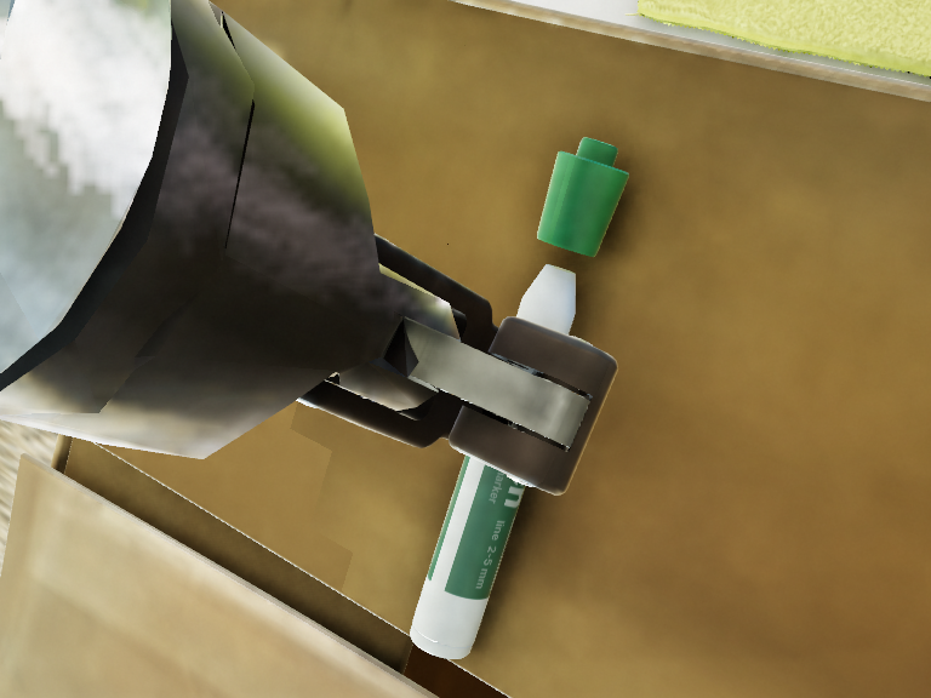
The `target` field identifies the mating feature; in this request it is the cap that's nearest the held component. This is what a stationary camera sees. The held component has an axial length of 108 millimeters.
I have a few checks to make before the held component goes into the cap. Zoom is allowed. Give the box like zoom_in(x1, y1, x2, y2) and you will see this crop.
zoom_in(490, 210, 620, 340)
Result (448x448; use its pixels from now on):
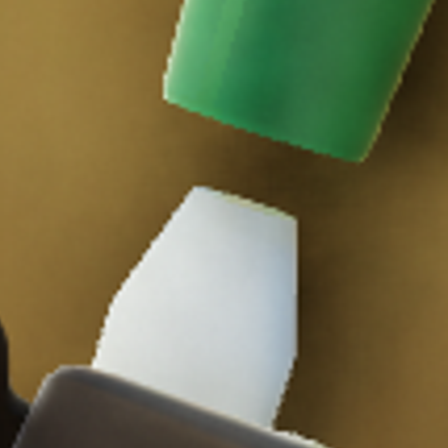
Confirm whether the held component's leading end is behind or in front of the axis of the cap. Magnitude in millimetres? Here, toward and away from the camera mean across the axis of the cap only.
Unclear from this view: probably between 8.0 mm in front and 18.0 mm behind. A closer look or another angle would help.
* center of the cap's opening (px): [262, 129]
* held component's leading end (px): [245, 203]
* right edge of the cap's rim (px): [355, 160]
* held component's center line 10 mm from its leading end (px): [204, 328]
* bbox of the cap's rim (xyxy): [171, 99, 354, 160]
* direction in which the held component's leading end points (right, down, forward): [0.30, -0.94, -0.16]
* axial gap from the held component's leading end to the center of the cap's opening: 5.7 mm
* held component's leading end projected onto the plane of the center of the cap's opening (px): [269, 131]
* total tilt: 0.8°
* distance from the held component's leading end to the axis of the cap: 0.5 mm
